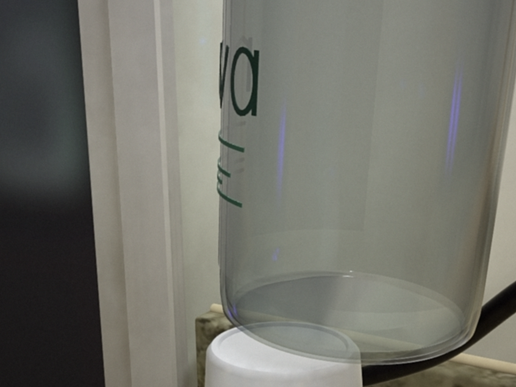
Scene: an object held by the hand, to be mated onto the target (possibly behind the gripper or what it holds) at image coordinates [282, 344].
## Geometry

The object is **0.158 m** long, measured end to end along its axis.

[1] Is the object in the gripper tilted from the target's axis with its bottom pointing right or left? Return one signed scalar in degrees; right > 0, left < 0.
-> -3.7

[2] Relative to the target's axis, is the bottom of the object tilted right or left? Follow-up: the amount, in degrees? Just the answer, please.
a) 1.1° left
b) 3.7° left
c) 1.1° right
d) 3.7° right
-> b

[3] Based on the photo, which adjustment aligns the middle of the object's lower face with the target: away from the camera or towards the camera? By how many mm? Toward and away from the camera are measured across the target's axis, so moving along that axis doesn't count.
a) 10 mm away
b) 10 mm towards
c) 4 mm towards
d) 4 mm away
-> c

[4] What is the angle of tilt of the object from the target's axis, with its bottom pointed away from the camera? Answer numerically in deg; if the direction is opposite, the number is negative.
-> 2.2

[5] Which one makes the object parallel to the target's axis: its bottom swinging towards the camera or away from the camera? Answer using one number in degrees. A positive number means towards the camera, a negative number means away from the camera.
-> 2.2

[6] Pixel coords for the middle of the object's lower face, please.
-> (344, 316)

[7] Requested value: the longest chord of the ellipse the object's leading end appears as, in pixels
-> 253 px

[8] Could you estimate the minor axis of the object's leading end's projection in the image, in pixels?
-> 89 px

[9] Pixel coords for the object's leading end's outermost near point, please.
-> (348, 367)

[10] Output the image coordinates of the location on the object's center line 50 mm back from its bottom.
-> (363, 89)

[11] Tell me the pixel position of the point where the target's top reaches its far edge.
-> (284, 319)

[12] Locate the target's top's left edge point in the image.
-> (208, 343)

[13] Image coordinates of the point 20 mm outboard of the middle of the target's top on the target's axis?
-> (281, 258)

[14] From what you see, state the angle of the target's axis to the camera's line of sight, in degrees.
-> 69.0°

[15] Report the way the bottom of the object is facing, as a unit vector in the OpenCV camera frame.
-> [0.00, 0.95, 0.32]

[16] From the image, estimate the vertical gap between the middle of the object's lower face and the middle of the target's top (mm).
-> 5 mm

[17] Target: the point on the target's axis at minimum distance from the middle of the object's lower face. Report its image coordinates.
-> (282, 321)

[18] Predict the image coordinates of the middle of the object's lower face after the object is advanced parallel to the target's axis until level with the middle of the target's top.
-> (344, 339)

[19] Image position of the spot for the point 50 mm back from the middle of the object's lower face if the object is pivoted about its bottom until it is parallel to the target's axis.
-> (346, 88)

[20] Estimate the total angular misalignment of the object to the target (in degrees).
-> 4.3°

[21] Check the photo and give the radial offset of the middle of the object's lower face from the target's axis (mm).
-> 14 mm
